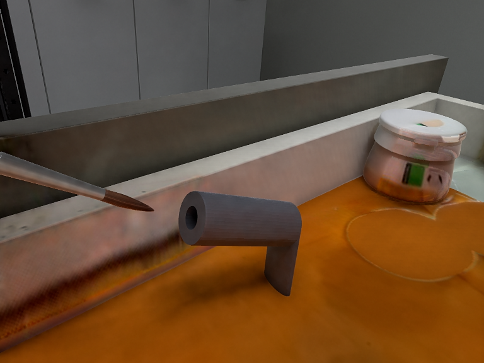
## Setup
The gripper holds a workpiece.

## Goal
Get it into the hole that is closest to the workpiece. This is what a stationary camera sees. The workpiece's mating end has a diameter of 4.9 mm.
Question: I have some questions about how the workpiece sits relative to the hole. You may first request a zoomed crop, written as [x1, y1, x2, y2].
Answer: [50, 90, 260, 300]
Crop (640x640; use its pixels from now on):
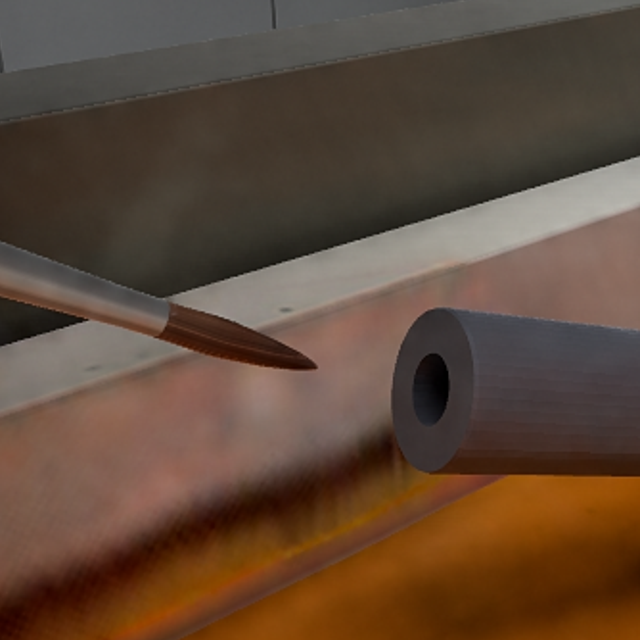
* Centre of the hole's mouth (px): [430, 389]
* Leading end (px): [316, 367]
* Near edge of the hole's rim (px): [449, 390]
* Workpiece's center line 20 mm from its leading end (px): [146, 314]
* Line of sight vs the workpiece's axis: 59°
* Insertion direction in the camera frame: [0.79, 0.12, 0.60]
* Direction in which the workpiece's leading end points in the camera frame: [0.68, 0.31, 0.66]
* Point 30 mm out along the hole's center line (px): [185, 373]
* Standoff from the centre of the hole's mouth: 17 mm
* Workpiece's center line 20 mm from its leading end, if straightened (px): [129, 353]
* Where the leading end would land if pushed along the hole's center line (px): [449, 377]
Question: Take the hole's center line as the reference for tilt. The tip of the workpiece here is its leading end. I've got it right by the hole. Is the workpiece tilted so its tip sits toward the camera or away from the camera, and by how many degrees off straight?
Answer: Tip away from the camera, 7°
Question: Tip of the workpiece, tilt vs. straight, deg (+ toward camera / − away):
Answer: -7°
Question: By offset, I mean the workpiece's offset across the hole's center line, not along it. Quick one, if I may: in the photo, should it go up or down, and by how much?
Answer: Down, 2 mm
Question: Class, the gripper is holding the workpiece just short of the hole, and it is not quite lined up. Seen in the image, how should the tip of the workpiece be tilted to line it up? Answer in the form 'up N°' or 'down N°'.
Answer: up 11°
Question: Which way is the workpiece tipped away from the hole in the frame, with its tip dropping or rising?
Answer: dropping
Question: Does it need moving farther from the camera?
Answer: Yes.
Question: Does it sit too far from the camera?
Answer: No.
